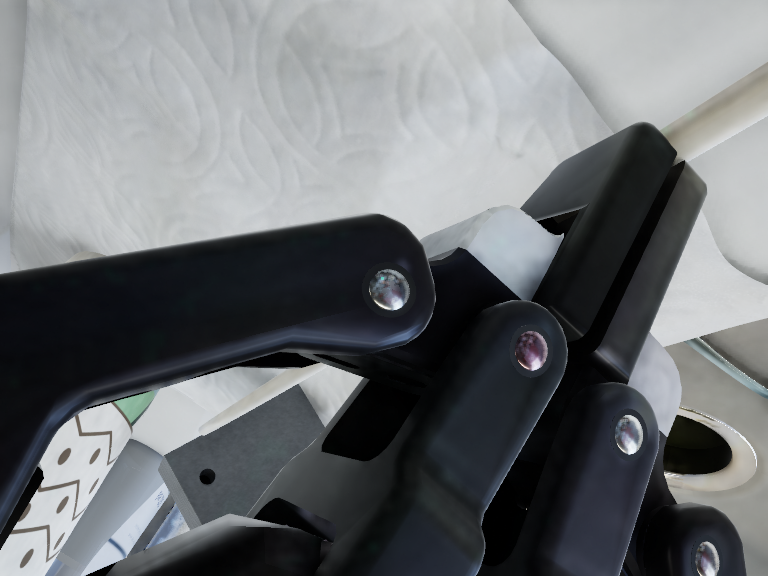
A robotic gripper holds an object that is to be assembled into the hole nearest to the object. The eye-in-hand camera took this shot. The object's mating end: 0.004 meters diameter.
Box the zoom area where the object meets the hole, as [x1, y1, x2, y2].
[140, 390, 270, 520]
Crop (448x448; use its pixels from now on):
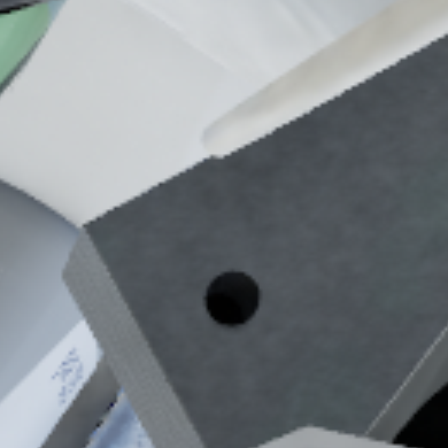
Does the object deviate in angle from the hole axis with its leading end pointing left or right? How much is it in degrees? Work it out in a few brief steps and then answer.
Leading end at (216, 140)
30 mm back along its center line: (342, 63)
If it were straight, that would be at (263, 54)
The difference has a component of 81.0 px right
At about 11.19 px/mm, that's 81.0 / 11.19 = 7.2 mm
Its back end leans asin(7.2 / 30) = 14° that way, so its leading end points left
So: 14 deg left
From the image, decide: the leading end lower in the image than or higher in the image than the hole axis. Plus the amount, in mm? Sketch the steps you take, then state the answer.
Leading end at (216, 140), hole at (232, 298)
Gap along the axis ≈ 24.7 mm
Pushed straight in, it lands at (183, 199)
Its miss has a component of 94.7 px up in the image
Scale that way ≈ 9.32 px/mm
Offset = 94.7 / 9.32 = 10.2 mm
So: 10.2 mm higher
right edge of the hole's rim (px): (260, 300)
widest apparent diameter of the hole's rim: 56 px
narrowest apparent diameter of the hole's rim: 54 px
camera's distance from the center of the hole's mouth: 26.5 cm
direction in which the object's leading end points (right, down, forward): [-0.58, 0.39, 0.71]
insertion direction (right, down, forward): [-0.37, 0.44, 0.82]
